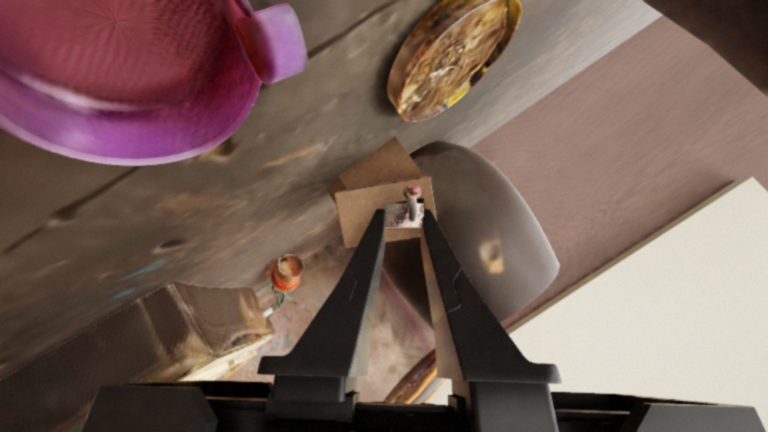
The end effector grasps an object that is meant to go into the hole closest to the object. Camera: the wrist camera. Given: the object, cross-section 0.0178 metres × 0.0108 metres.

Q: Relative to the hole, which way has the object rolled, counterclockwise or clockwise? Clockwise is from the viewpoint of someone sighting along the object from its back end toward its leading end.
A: Clockwise
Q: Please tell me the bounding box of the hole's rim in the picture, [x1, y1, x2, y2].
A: [390, 197, 426, 223]
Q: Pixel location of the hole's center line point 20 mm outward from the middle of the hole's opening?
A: (409, 215)
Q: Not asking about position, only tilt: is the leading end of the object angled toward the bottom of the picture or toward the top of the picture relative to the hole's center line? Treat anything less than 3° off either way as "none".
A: Down
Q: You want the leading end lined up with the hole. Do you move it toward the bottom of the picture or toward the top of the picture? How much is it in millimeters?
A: 0.2 mm down
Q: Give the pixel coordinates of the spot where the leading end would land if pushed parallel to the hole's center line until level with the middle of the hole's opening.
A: (403, 210)
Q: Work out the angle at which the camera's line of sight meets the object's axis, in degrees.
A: 5
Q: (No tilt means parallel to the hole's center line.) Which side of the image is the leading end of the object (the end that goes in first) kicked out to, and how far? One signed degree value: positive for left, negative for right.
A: 3°
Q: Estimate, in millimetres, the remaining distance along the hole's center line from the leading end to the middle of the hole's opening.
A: Hard to tell from nearly end-on: probably 17 to 35 mm. A look from the side would settle it.
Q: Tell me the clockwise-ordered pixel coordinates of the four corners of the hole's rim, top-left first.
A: (390, 203), (423, 197), (426, 218), (394, 223)
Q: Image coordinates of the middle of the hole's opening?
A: (408, 210)
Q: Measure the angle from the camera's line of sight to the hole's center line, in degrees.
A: 7
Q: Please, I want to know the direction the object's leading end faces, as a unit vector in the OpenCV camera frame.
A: [0.01, 0.08, 1.00]
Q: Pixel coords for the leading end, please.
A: (403, 216)
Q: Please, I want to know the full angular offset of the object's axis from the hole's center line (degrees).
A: 13
